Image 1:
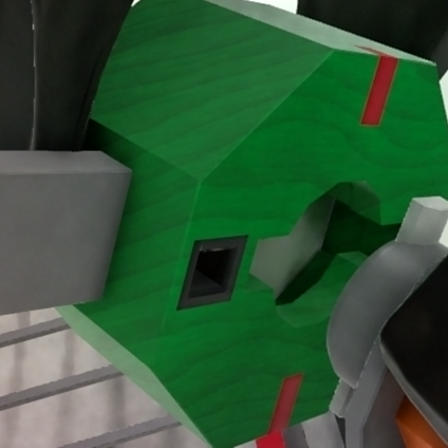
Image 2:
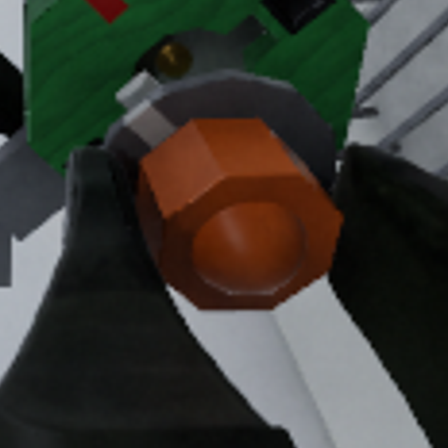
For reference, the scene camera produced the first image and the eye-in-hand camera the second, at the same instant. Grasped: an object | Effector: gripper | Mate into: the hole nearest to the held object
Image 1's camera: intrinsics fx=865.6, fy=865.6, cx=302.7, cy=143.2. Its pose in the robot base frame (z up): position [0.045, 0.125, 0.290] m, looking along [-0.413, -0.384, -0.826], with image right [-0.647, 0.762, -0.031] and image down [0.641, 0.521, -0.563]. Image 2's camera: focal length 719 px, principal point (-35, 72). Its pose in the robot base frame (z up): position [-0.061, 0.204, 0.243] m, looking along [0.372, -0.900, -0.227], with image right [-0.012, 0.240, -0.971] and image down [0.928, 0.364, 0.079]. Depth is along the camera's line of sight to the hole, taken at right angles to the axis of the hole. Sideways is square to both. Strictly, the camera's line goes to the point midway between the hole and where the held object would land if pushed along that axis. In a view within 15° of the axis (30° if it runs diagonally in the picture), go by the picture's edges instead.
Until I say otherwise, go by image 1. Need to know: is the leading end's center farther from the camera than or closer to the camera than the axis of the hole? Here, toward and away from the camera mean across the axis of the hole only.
closer
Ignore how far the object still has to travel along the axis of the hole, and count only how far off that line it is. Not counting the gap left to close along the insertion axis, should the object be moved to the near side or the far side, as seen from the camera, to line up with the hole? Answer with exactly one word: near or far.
far
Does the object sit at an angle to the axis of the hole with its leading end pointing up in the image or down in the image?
up
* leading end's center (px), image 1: (377, 300)
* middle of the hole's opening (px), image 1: (329, 254)
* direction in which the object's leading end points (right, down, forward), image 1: [-0.68, -0.42, 0.60]
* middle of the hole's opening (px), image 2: (191, 87)
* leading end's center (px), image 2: (188, 136)
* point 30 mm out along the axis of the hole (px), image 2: (237, 158)
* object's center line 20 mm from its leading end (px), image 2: (223, 199)
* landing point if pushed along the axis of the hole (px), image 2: (171, 105)
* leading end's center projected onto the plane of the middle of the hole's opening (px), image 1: (307, 259)
